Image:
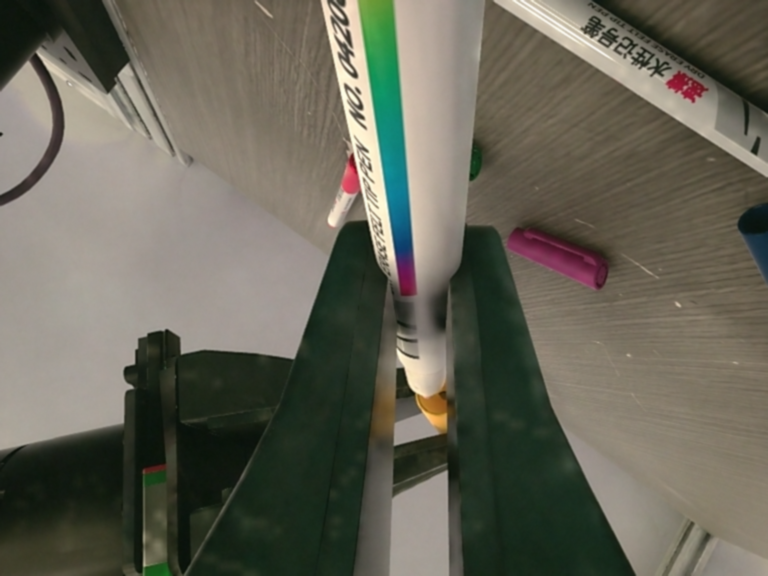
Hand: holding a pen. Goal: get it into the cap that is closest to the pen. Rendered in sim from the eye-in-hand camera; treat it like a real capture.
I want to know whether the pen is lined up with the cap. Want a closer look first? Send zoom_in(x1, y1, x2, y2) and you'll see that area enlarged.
zoom_in(380, 350, 480, 450)
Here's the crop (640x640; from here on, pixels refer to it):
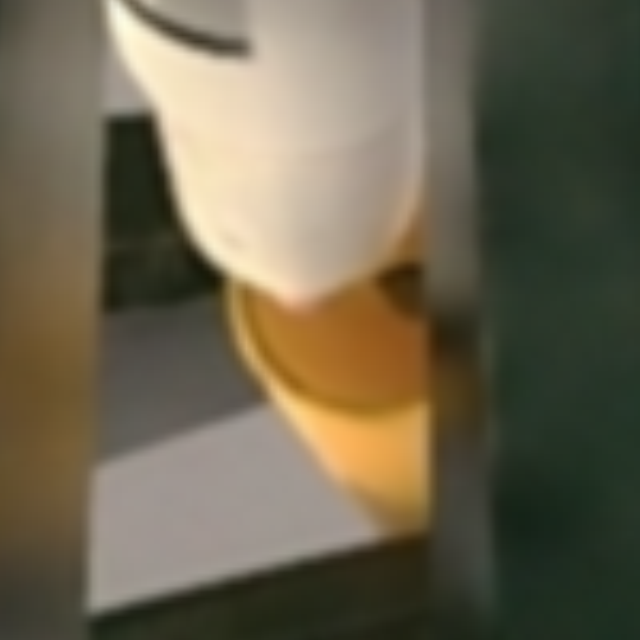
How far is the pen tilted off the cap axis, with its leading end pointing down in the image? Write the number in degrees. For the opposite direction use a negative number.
1.3
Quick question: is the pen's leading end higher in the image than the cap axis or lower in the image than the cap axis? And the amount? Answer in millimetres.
0 mm
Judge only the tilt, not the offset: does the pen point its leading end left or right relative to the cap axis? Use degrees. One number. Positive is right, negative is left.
-7.5
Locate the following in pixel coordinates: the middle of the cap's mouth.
x=370, y=280
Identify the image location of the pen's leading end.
x=304, y=287
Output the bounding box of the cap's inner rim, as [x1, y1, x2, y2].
[249, 160, 493, 403]
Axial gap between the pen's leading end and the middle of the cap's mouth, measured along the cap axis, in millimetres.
Unclear from nearly end-on: about 0 to 6 mm. A side view would settle it.
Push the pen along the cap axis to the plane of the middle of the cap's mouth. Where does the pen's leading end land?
x=308, y=293
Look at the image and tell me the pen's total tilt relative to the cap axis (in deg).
7.6
